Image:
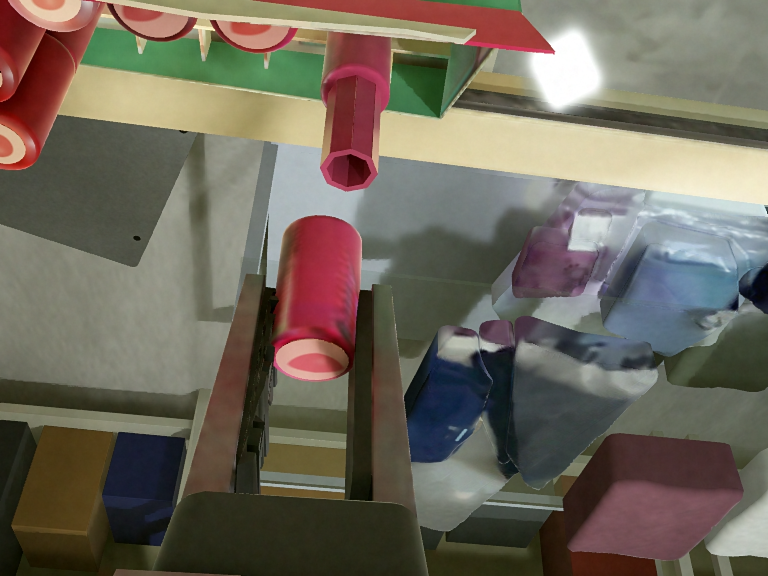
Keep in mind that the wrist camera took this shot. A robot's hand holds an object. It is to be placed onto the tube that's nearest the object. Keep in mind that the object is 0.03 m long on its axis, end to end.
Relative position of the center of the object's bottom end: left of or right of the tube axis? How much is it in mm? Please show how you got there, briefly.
Leading end at [322, 241], tube at [349, 170]
Gap along the axis ≈ 18.3 mm
Pushed straight on, it lands at [328, 181]
Its miss has a component of 19.8 px left
Scale that way ≈ 4.46 px/mm
Offset = 19.8 / 4.46 = 4.4 mm
So: Left, 4.4 mm

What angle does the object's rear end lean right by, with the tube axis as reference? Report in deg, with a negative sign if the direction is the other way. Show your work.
Leading end at [322, 241]
30 mm back along its center line: [312, 359]
If it were straight, that would be at [310, 358]
The difference has a component of 2.0 px right
At about 5.3 px/mm, that's 2.0 / 5.3 = 0.4 mm
Its rear end leans asin(0.4 / 30) = 1° that way, so its leading end points left
So: 1

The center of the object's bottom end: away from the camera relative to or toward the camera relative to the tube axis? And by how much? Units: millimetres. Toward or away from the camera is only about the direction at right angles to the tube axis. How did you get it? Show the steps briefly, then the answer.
Leading end at [322, 241], tube at [349, 170]
Gap along the axis ≈ 18.3 mm
Pushed straight on, it lands at [328, 181]
Its miss has a component of 13.1 px away from the camera
Scale that way ≈ 3.28 px/mm
Offset = 13.1 / 3.28 = 4.0 mm
So: Away, 4.0 mm

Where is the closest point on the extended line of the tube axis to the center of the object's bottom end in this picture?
[344, 230]
